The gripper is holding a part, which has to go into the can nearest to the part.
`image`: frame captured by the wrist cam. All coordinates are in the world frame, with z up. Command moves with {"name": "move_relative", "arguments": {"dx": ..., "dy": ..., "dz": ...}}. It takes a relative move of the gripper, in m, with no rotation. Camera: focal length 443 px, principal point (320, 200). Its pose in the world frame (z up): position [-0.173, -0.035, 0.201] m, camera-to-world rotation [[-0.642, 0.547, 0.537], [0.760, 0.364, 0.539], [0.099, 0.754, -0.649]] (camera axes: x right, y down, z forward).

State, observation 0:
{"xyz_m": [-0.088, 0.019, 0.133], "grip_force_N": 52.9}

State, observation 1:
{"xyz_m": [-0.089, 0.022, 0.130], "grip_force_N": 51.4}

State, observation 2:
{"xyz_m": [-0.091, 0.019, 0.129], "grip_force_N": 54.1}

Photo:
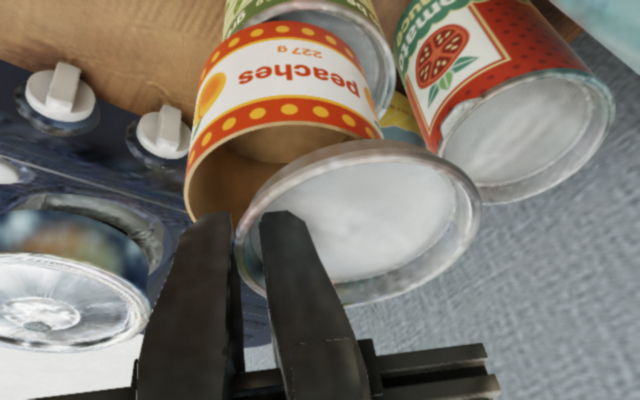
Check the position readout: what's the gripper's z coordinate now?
0.129 m
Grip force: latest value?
54.1 N
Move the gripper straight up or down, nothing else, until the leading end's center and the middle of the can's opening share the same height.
{"name": "move_relative", "arguments": {"dx": 0.000, "dy": 0.000, "dz": -0.015}}
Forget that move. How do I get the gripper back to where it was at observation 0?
{"name": "move_relative", "arguments": {"dx": 0.003, "dy": 0.000, "dz": 0.004}}
